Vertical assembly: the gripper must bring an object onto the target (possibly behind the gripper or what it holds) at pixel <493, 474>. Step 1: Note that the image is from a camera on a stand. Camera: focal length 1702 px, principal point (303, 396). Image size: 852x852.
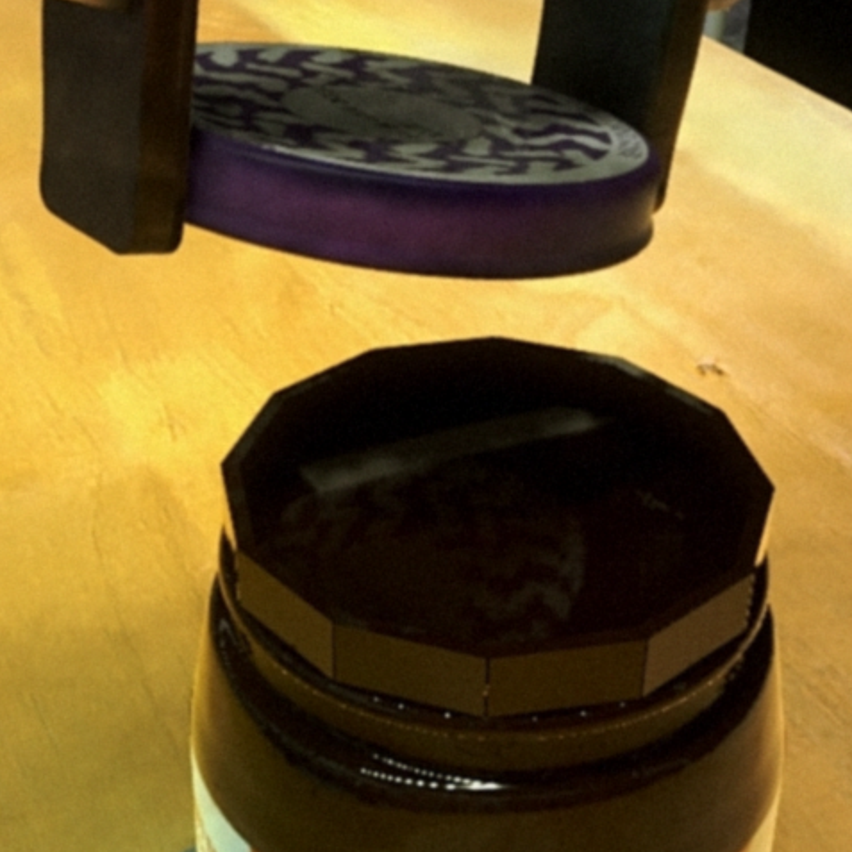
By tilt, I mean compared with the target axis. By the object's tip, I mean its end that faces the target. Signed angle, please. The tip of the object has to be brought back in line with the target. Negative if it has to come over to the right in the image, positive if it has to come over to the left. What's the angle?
-8.7°
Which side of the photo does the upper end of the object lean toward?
The right.
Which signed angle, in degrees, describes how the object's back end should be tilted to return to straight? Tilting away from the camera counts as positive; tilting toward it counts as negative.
-10.8°
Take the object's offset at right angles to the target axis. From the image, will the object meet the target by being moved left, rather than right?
No
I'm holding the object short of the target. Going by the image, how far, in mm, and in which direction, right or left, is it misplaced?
14.6 mm, left
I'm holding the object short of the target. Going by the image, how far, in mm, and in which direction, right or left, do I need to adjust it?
14.6 mm, right
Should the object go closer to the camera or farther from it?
Closer
